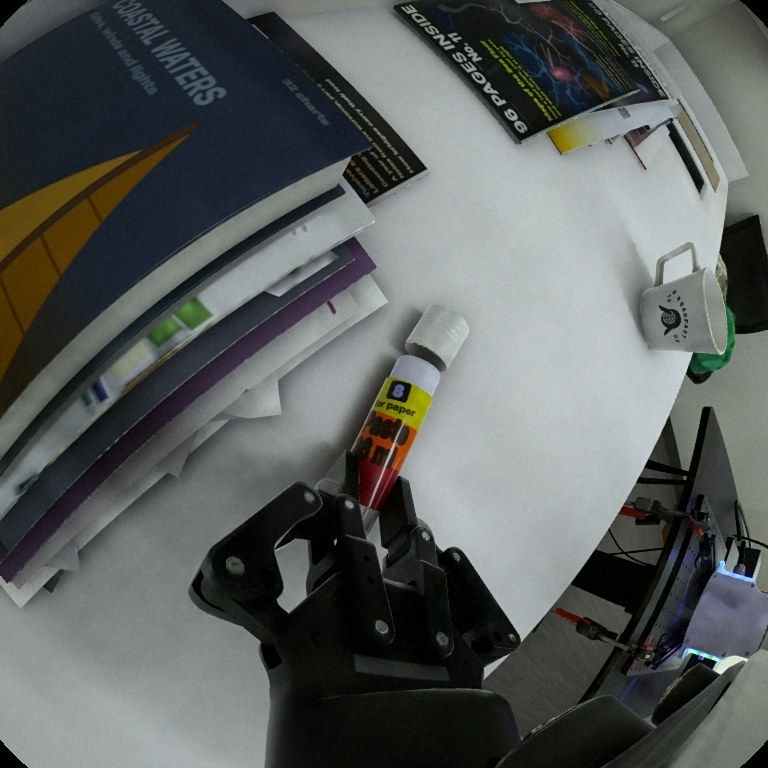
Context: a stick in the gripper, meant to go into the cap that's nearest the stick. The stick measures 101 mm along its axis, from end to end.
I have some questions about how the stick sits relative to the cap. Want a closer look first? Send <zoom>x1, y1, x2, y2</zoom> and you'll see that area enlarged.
<zoom>240, 270, 490, 520</zoom>
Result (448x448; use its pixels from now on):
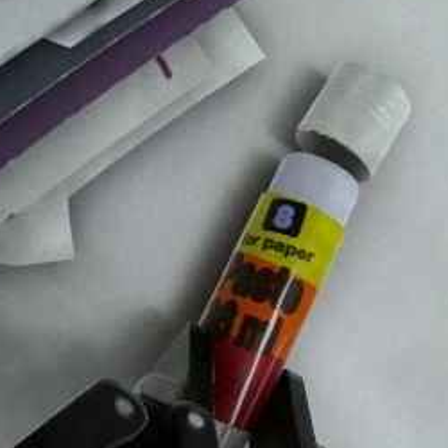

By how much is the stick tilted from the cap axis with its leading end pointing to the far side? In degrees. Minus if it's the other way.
-1

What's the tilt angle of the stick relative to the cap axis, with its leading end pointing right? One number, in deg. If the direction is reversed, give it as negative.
-7

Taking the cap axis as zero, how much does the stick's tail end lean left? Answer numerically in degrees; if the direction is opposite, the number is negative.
-7

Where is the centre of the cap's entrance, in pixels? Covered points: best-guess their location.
[331, 157]

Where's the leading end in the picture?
[323, 170]

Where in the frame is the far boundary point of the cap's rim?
[324, 168]

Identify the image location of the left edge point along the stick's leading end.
[289, 154]

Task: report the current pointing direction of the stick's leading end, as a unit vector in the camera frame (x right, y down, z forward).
[0.43, -0.88, 0.22]

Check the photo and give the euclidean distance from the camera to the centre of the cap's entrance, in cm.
21.0 cm

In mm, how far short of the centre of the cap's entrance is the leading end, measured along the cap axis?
5.3 mm

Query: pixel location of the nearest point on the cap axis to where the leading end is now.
[323, 170]

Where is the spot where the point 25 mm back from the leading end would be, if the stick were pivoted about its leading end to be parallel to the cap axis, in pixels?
[283, 235]

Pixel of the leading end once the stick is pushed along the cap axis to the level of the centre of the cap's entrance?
[332, 157]
